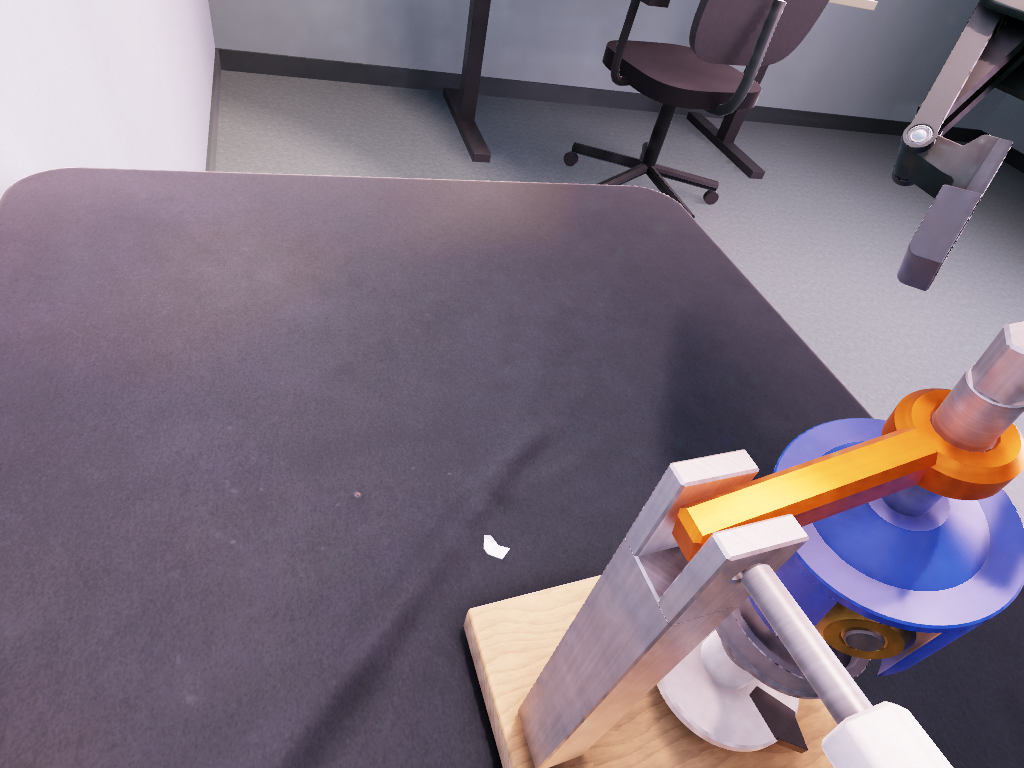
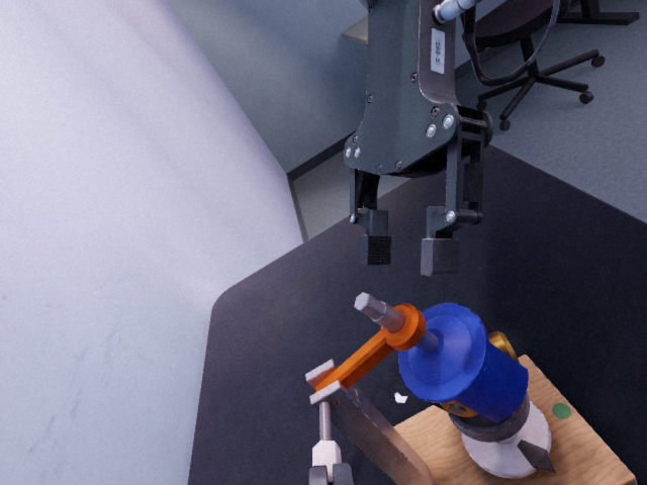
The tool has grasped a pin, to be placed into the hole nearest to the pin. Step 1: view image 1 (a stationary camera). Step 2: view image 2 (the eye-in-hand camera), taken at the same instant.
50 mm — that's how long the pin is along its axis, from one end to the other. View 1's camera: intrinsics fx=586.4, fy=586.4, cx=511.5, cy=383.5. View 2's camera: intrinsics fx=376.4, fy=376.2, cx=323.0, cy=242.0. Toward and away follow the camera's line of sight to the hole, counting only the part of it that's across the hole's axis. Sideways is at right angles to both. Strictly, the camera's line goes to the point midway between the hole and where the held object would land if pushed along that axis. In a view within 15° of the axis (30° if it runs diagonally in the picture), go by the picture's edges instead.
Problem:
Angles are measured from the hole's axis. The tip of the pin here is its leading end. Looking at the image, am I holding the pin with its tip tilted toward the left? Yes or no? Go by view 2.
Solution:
No
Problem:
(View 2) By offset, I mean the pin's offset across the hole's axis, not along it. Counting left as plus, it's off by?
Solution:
5 mm
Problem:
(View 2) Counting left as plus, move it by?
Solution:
-5 mm
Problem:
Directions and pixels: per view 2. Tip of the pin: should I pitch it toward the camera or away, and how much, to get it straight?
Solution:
Toward, 8.1°
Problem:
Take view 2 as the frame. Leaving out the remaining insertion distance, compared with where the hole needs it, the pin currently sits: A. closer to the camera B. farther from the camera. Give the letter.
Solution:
A
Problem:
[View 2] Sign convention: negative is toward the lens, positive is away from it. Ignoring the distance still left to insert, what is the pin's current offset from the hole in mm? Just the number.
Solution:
-4
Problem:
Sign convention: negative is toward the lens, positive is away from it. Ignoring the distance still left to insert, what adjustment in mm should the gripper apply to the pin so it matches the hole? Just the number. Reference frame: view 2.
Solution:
4
